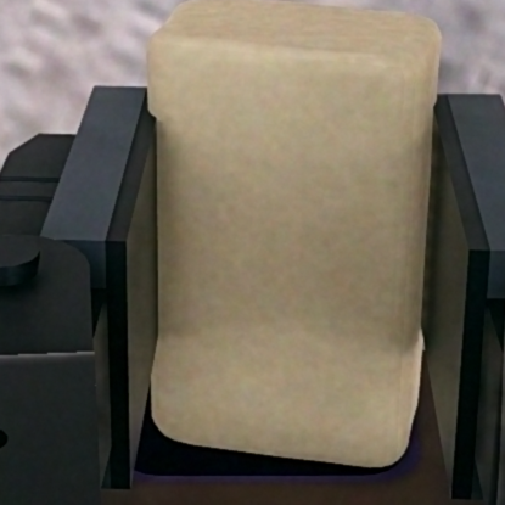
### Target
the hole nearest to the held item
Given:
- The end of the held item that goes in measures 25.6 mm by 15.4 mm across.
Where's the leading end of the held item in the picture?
[285, 420]
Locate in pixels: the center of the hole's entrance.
[262, 426]
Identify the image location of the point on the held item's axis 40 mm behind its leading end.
[295, 41]
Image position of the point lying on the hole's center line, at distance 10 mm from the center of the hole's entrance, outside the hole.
[261, 338]
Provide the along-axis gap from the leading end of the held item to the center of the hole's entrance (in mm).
0.8 mm
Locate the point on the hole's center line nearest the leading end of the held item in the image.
[261, 418]
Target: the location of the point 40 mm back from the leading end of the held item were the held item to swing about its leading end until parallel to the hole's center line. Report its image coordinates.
[285, 39]
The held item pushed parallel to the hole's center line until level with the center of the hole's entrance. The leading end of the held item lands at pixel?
[285, 427]
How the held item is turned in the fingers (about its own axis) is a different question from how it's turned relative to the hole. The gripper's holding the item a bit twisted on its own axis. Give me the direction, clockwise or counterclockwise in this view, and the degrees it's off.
Clockwise, 11°
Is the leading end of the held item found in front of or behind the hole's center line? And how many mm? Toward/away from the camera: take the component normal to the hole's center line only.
In front, 0.3 mm
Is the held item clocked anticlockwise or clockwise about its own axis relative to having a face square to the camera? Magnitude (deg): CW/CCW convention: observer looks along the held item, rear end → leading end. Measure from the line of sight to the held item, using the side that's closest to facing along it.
Clockwise, 11 degrees
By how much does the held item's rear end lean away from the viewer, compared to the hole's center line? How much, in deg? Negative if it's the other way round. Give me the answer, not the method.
-1
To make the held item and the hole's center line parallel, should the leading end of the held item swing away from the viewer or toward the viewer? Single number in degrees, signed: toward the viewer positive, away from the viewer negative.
+1
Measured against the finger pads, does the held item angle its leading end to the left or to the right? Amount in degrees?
0 degrees
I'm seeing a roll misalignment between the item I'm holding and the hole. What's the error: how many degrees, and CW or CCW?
12° CW
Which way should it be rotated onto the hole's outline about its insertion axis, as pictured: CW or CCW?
CCW
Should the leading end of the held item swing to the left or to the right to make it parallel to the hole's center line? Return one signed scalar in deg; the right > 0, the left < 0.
+1
